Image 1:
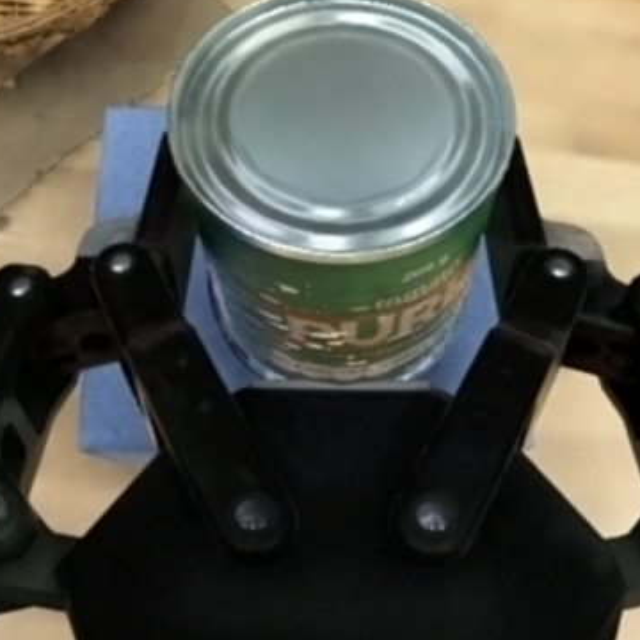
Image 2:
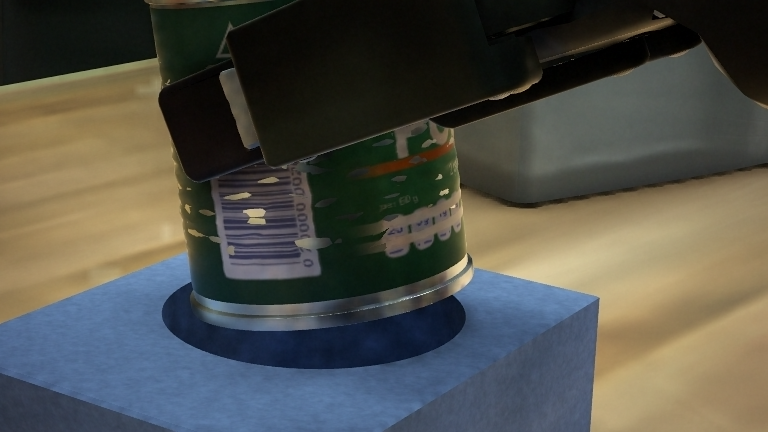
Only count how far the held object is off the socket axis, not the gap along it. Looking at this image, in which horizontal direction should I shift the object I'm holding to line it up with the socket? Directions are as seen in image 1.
To the left.

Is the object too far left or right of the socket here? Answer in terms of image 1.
right

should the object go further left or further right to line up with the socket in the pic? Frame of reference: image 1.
further left

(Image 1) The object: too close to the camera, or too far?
Too close

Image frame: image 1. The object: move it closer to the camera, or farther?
Farther

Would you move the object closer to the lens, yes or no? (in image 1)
No

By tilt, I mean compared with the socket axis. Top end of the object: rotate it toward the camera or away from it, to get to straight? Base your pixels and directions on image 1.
Toward
